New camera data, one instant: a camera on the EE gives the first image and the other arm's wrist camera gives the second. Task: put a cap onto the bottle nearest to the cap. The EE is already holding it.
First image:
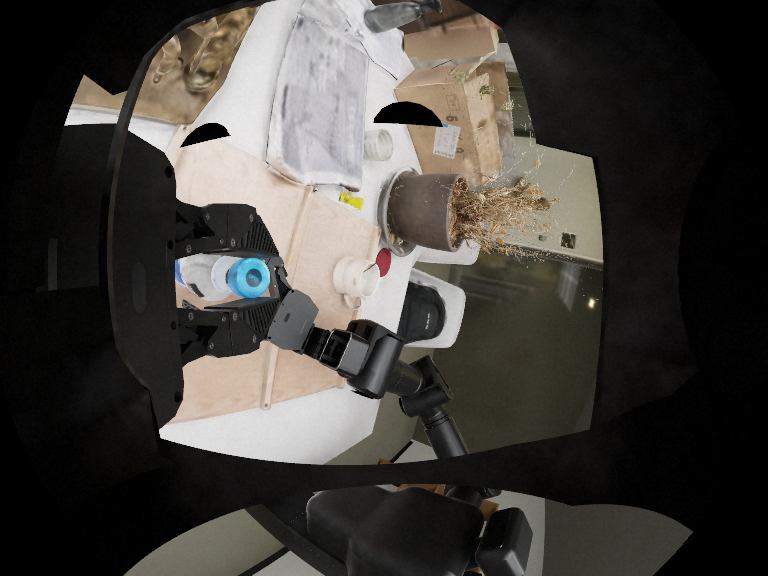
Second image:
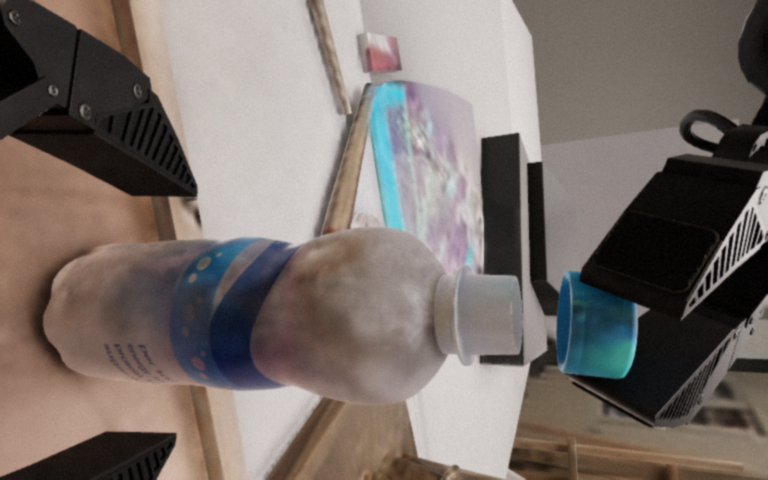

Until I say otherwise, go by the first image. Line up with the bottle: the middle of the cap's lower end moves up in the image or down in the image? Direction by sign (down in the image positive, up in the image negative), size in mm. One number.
1.9
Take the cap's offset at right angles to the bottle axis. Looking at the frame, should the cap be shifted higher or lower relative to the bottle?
Lower
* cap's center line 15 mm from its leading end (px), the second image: (616, 326)
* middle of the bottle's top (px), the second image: (516, 314)
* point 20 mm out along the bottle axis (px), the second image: (585, 315)
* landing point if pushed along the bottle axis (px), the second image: (517, 320)
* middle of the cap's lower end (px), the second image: (563, 320)
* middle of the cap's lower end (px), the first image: (244, 277)
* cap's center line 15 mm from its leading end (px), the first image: (252, 277)
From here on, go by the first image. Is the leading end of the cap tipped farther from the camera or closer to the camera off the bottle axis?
farther
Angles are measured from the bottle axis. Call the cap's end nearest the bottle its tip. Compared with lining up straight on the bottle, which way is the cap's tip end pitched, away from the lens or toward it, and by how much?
Away from the lens, 10°
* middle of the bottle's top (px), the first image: (236, 277)
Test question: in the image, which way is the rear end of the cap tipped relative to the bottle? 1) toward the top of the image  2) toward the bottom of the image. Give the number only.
1
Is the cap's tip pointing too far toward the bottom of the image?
Yes
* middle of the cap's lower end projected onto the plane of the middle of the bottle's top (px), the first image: (236, 275)
